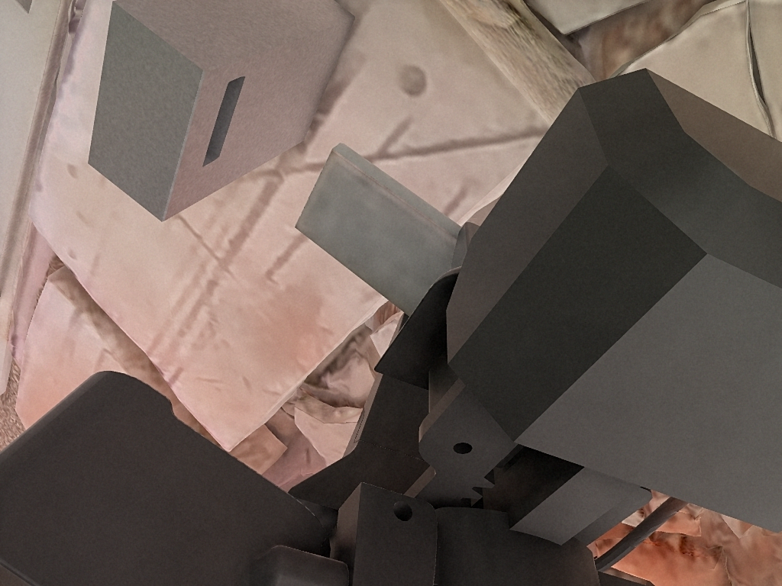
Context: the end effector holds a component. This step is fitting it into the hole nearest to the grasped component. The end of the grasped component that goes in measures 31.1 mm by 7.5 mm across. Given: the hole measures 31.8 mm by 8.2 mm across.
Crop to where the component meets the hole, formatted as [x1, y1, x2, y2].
[140, 0, 520, 380]
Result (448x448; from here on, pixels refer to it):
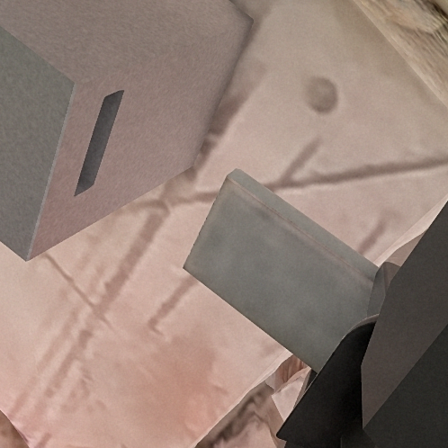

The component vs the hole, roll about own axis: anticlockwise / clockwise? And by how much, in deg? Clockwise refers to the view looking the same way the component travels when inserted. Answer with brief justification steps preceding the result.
Across its leading end, its midline runs from (187, 262) to (231, 169)
Matched to the hole, that would run from (189, 261) to (229, 171)
So it's rolled about 3° clockwise
=> 3 degrees clockwise

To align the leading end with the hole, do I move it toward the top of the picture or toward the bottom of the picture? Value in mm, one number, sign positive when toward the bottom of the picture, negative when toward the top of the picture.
2.3

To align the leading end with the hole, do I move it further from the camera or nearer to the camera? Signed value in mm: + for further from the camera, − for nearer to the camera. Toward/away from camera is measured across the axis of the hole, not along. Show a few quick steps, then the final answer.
Leading end at (208, 218), hole at (98, 144)
Gap along the axis ≈ 33.5 mm
Pushed straight in, it lands at (106, 139)
Its miss has a component of 3.9 px further from the camera
Scale that way ≈ 1.69 px/mm
Offset = 3.9 / 1.69 = 2.3 mm
=> -2.3

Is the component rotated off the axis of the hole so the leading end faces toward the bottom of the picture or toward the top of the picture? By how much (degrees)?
1 degree down

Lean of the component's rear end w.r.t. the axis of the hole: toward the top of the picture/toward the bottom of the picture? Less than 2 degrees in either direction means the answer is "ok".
ok

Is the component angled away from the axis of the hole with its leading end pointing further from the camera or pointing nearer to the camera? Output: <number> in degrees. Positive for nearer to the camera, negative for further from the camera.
0

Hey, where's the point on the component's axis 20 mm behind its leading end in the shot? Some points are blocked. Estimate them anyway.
(271, 265)

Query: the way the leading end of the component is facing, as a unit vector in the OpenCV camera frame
[-0.80, -0.60, 0.08]

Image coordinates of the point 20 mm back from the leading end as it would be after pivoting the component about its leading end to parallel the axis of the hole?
(270, 266)

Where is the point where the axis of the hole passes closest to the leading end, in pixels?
(201, 224)

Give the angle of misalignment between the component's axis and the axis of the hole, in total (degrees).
1
